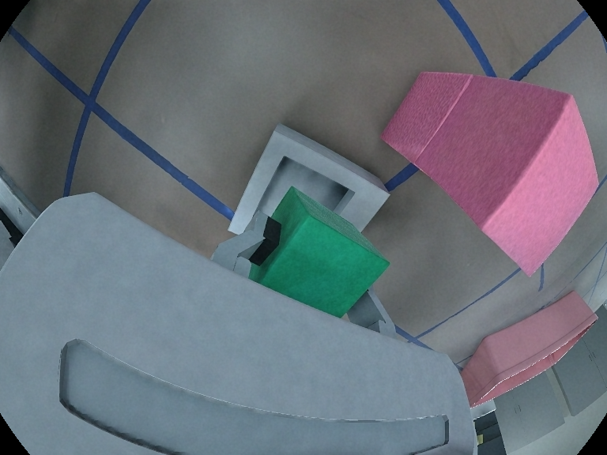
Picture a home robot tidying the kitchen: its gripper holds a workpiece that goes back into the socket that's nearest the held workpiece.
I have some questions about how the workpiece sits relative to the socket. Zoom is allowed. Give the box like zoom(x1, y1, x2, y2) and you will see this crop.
zoom(150, 110, 420, 380)
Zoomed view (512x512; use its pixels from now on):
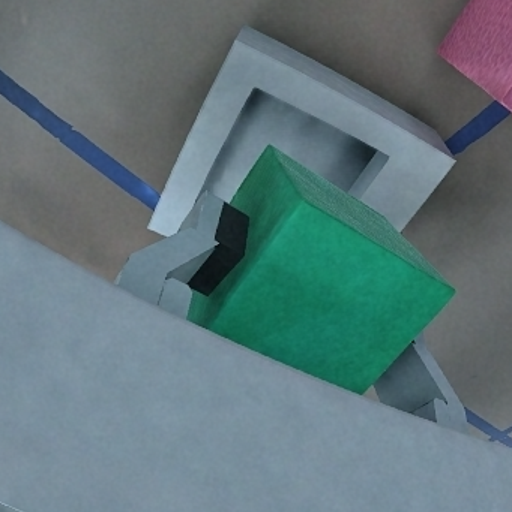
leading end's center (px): (285, 246)
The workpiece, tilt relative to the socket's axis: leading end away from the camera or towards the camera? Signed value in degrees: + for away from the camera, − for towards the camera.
+12
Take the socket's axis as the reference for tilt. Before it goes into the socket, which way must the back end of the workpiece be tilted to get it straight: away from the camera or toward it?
The back end must be tilted 12° away from the camera.
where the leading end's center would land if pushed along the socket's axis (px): (285, 211)
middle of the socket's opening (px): (284, 187)
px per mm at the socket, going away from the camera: 2.5
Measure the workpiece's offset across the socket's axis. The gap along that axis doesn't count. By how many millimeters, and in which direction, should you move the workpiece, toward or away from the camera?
10.1 mm toward the camera
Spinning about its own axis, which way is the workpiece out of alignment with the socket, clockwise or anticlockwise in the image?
It's out clockwise.
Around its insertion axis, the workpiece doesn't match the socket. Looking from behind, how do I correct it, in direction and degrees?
Counter-clockwise by 7°
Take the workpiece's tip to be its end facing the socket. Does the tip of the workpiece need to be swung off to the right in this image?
Yes.
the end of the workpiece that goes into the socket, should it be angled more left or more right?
right
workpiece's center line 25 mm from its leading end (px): (297, 284)
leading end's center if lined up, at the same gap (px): (284, 220)
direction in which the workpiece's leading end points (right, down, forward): [-0.15, -0.37, 0.92]
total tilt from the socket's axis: 15 degrees
